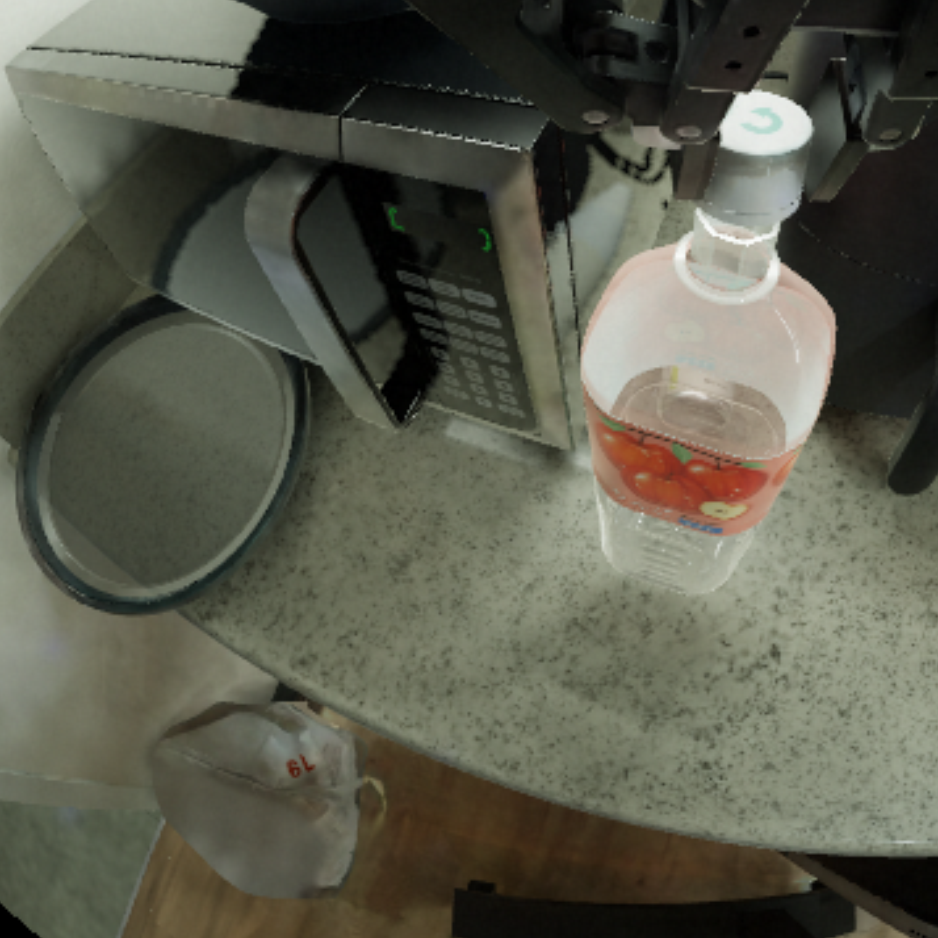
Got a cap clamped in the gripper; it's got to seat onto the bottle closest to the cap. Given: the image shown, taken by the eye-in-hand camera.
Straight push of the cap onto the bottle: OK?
Yes. It's lined up and straight, so slide it straight on.
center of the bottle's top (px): (740, 212)
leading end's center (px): (744, 188)
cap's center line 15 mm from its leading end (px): (750, 144)
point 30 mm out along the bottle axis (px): (755, 126)
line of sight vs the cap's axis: 49.8°
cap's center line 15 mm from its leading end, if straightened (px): (751, 145)
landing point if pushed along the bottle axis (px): (740, 213)
